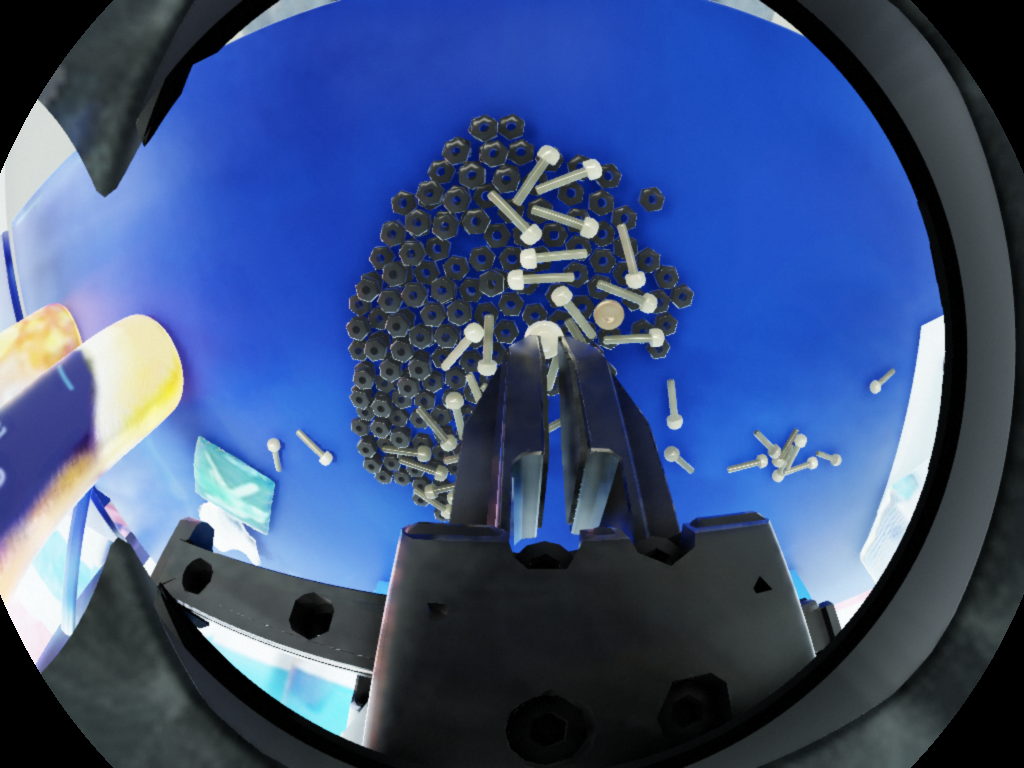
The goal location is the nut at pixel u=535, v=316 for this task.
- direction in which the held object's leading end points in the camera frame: [0.01, -0.50, 0.87]
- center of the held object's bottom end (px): (543,339)
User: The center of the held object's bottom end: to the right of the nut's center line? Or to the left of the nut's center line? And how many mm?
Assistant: right, 1.9 mm
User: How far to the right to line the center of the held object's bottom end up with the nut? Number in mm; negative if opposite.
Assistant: -1.9
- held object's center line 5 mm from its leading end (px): (545,345)
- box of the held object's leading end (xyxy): [524, 320, 563, 356]
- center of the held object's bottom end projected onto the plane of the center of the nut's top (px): (542,325)
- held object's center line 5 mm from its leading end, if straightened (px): (544,345)
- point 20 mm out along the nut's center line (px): (536,337)
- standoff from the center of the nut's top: 12.7 mm
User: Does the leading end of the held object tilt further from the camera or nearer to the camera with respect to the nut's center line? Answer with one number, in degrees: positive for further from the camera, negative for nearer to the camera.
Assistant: -3.2
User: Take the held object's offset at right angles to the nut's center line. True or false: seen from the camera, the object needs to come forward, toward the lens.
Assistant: True
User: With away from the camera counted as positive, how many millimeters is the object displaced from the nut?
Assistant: 3.2 mm
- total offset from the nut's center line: 3.8 mm
